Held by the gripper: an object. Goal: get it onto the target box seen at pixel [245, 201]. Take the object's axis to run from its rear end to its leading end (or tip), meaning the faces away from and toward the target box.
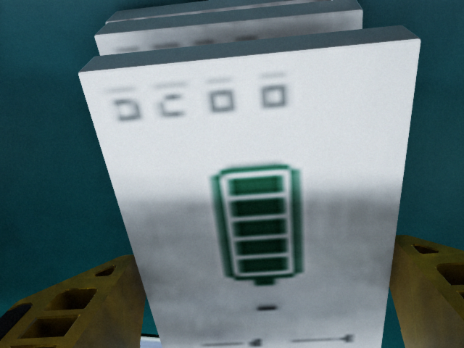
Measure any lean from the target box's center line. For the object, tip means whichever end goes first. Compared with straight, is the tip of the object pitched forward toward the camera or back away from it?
The tip is pitched back away from the camera.

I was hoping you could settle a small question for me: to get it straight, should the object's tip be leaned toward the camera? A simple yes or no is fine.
Yes

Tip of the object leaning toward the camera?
No

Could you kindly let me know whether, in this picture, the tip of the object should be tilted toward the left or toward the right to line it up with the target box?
The tip should be tilted toward the right.

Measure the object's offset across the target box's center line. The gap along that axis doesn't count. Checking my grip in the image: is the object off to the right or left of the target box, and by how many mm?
Right, 6.6 mm

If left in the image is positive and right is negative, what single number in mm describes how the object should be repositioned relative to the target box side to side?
+6.6 mm
